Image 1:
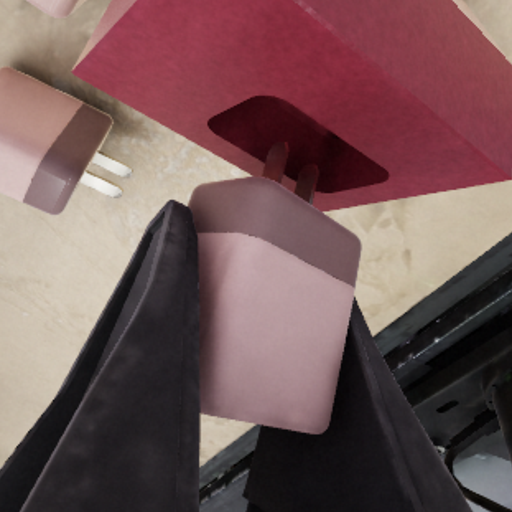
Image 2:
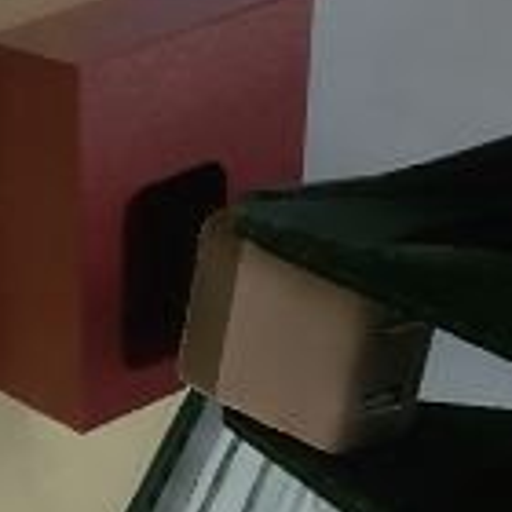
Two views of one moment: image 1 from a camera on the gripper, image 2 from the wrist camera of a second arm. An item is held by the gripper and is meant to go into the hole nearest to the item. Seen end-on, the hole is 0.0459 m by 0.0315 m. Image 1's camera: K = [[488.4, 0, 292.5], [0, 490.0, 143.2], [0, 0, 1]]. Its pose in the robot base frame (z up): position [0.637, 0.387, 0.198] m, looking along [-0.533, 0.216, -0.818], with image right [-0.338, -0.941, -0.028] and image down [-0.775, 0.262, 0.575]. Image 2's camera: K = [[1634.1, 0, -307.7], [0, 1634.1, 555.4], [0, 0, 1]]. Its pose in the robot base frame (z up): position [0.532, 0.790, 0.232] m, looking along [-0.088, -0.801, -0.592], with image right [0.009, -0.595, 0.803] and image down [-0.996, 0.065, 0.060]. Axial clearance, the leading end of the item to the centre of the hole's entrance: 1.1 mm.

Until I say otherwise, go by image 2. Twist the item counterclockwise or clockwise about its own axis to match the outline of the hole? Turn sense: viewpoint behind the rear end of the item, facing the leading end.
counterclockwise

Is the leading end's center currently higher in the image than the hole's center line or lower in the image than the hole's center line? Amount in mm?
0 mm

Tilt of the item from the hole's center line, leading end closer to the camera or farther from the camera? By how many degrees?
1° closer

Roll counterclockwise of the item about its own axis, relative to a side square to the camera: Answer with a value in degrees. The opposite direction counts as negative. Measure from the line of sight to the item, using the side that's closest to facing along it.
25

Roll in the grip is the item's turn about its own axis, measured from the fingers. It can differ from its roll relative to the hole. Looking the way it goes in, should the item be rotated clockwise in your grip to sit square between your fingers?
No
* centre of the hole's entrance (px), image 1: (298, 151)
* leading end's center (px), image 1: (296, 154)
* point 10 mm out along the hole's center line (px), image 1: (289, 185)
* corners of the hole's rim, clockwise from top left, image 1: (198, 124), (269, 88), (399, 179), (319, 195)
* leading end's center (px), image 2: (177, 268)
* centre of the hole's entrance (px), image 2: (174, 268)
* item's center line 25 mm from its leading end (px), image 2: (258, 302)
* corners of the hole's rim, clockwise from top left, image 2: (122, 194), (228, 154), (221, 335), (122, 378)
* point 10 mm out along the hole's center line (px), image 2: (205, 280)
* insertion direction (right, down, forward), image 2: [-0.49, -0.41, 0.77]
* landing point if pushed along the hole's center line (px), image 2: (174, 266)
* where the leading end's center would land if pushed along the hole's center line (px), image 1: (297, 150)
